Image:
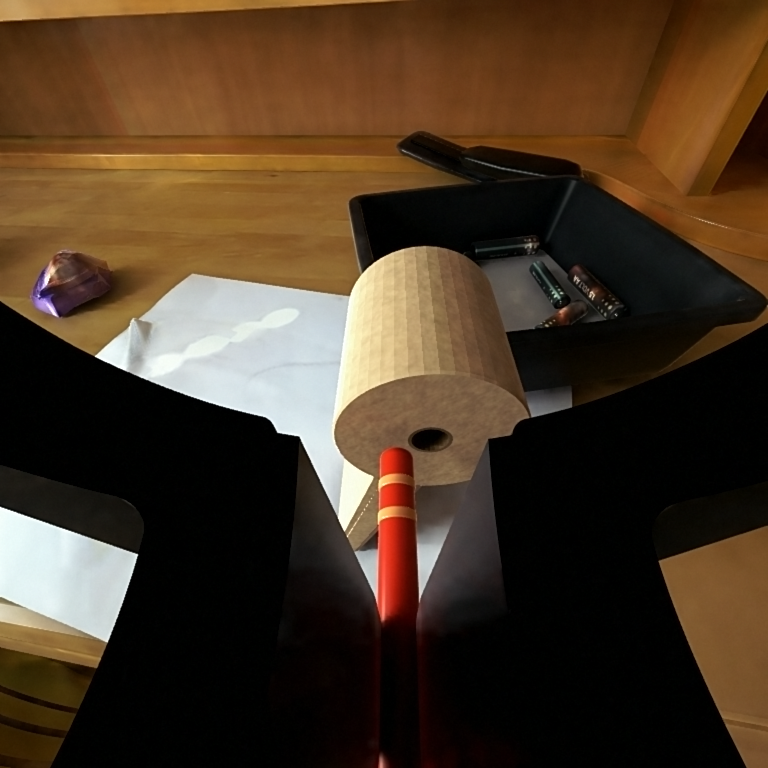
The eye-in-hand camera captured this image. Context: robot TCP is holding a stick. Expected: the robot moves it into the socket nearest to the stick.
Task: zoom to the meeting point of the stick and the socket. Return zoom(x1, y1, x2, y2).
zoom(180, 300, 470, 590)
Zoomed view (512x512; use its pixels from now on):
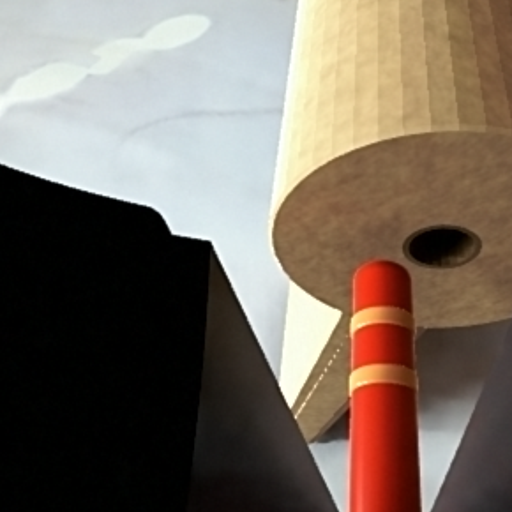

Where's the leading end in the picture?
(382, 270)

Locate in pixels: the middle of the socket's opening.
(441, 247)

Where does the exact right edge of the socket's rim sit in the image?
(475, 246)

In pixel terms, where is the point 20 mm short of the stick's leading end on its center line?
(384, 436)

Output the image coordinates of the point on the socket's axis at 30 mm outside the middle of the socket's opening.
(460, 490)

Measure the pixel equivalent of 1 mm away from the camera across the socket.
4.2

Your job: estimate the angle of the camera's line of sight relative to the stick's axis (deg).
59°

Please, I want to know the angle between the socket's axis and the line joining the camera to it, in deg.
57°

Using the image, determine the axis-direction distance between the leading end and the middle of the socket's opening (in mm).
6 mm

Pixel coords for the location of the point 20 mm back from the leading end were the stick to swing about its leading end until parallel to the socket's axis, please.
(383, 435)

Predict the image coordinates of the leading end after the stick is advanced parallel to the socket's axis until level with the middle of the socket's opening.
(382, 232)

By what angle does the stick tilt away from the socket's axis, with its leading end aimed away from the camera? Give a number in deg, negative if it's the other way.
-1

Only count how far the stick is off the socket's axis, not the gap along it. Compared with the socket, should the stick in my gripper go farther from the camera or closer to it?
It should go farther from the camera.

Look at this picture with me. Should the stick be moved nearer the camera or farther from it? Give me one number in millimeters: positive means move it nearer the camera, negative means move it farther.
-4 mm

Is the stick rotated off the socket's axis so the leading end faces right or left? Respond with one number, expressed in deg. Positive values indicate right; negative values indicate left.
0

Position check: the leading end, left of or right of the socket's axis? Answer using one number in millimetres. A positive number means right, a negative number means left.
-8

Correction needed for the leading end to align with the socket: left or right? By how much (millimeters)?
Right, 8 mm
